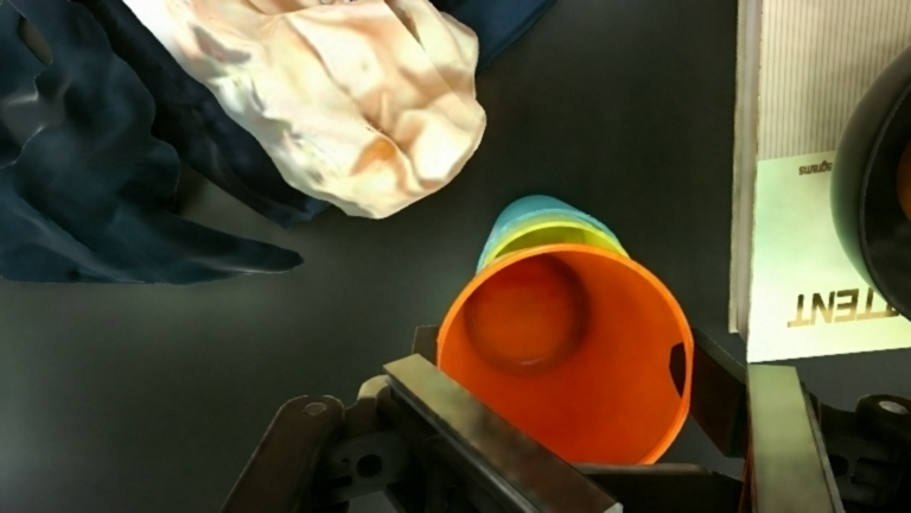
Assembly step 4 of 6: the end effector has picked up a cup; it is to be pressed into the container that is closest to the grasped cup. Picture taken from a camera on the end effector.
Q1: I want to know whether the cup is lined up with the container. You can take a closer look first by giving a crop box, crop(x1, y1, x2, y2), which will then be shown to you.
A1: crop(320, 53, 780, 513)
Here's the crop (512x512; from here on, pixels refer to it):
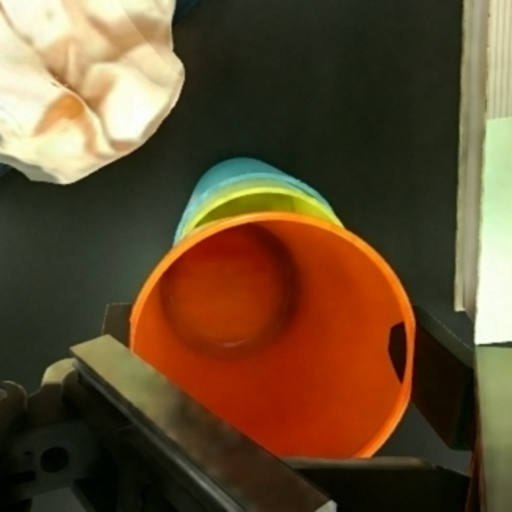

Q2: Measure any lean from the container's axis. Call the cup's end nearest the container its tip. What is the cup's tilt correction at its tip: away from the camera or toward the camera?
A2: The tip needs 11.2° toward the camera.

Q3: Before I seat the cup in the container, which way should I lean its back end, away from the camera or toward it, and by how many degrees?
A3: Away from the camera, by 11.2 degrees.

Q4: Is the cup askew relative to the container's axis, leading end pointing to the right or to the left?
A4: left

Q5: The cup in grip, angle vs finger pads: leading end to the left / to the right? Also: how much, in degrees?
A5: 0.5 degrees right

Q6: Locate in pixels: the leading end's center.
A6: (228, 287)

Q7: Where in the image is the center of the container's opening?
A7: (262, 275)

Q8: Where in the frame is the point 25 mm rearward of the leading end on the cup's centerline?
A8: (237, 302)

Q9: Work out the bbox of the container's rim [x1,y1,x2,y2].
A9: [176, 193, 349, 351]

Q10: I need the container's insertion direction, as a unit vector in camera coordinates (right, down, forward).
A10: [0.05, -0.33, 0.94]

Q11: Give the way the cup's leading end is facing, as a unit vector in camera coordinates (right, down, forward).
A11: [0.00, -0.12, 0.99]

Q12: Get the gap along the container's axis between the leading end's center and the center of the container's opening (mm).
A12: 11

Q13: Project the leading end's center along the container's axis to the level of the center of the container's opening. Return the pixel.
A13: (226, 276)
